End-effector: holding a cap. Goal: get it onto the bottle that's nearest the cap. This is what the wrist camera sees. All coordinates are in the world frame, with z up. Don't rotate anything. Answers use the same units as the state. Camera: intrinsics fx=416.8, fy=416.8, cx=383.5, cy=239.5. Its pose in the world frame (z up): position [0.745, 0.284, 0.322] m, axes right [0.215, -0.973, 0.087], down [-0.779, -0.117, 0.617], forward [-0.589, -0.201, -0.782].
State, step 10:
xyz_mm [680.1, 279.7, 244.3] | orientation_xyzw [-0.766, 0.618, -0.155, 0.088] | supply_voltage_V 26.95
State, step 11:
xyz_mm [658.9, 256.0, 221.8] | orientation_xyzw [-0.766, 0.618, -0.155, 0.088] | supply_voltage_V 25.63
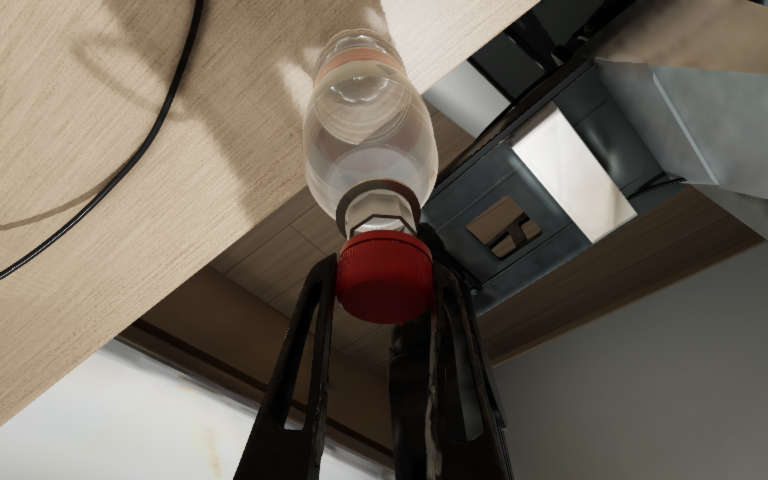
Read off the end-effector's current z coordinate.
221.8 mm
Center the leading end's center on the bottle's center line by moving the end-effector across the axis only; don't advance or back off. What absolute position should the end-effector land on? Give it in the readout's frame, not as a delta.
[657.0, 255.9, 221.8]
